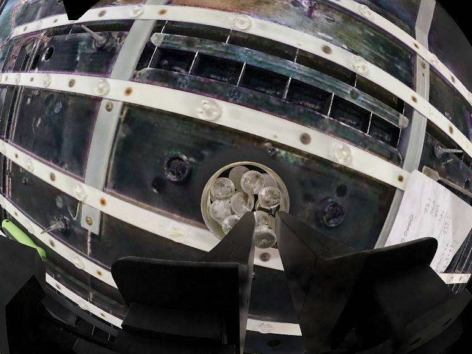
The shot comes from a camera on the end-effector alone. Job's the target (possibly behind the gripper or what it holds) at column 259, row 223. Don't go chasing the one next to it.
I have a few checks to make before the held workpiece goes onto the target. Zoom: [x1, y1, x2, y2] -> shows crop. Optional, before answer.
[220, 180, 320, 280]
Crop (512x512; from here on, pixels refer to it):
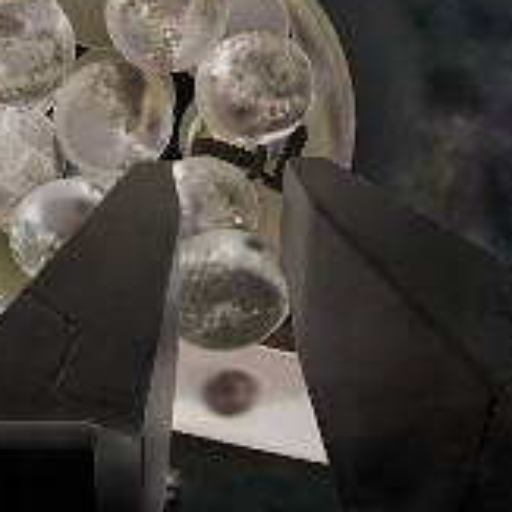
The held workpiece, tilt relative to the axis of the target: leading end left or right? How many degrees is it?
Right, 4°
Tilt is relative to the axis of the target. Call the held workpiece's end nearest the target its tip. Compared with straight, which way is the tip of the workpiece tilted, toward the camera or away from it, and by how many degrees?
Toward the camera, 10°
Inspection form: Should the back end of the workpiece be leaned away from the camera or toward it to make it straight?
The back end should be leaned 10° toward the camera.
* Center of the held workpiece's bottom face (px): (223, 287)
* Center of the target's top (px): (202, 221)
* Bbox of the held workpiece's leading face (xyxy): [152, 227, 292, 343]
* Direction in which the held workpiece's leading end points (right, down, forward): [0.03, -0.30, 0.95]
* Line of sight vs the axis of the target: 20°
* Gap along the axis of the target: 21.8 mm
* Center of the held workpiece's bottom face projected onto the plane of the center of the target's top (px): (205, 222)
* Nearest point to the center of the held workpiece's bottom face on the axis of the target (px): (219, 285)
